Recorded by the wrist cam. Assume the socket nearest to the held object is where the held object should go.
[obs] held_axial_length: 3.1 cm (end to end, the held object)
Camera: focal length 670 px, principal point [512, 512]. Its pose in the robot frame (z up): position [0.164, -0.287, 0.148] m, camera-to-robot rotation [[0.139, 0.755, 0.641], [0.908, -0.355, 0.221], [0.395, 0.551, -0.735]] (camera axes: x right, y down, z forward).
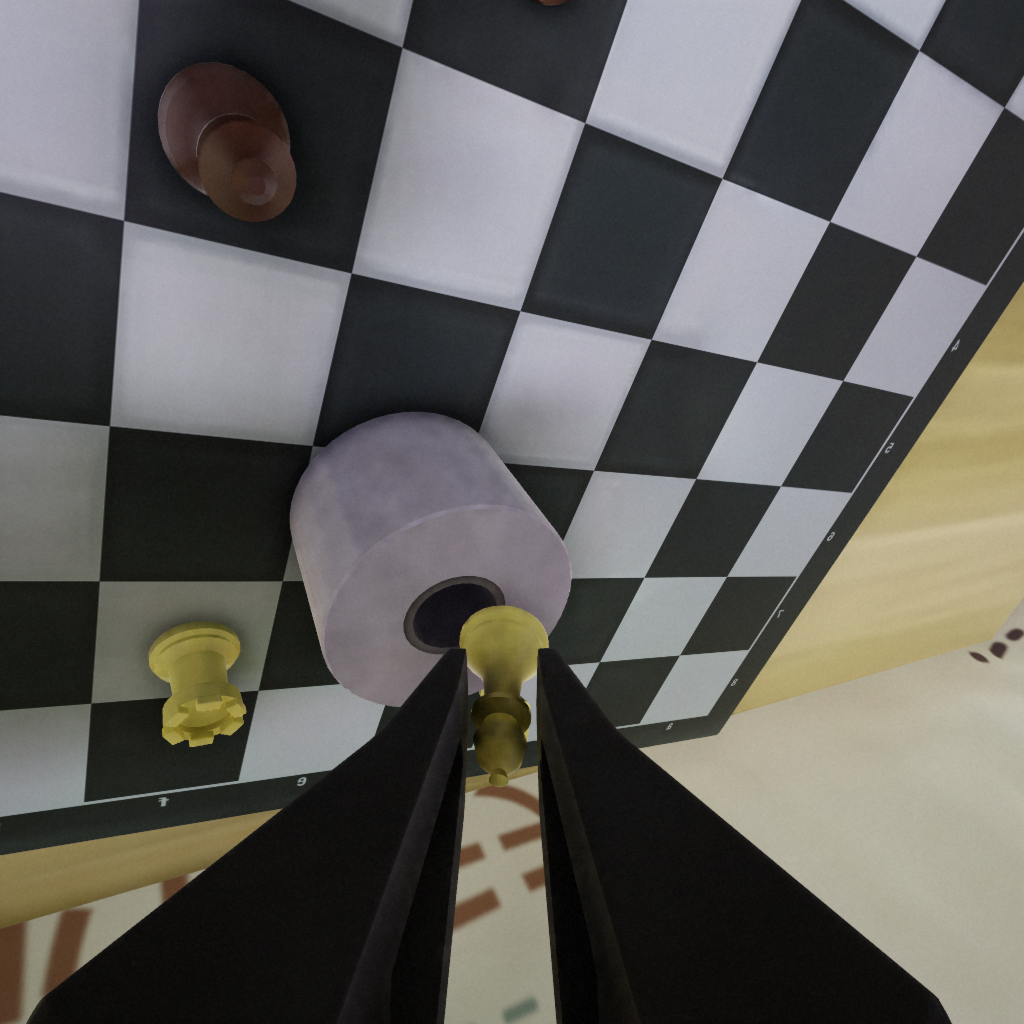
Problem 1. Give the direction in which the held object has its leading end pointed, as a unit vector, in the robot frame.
[0.18, 0.36, -0.91]

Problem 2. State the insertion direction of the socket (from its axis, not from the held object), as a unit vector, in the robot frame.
[0.00, 0.00, -1.00]

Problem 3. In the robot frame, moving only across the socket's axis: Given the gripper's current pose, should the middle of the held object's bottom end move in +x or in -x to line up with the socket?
-x

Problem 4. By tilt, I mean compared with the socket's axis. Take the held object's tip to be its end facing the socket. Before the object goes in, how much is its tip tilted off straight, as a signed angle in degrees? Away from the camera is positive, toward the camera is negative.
+14°

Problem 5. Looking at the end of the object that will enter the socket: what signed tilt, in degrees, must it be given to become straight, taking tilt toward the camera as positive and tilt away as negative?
14°

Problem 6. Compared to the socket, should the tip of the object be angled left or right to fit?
Left.

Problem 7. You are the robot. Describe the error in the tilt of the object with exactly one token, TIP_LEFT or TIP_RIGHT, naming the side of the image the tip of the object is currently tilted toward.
TIP_RIGHT
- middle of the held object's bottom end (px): [504, 638]
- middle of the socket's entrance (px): [455, 616]
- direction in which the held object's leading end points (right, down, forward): [-0.01, -0.50, 0.87]
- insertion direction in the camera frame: [-0.39, -0.55, 0.74]
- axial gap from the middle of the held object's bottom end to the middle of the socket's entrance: 9 mm
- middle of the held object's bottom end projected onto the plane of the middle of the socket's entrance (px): [485, 606]
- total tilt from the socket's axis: 24°
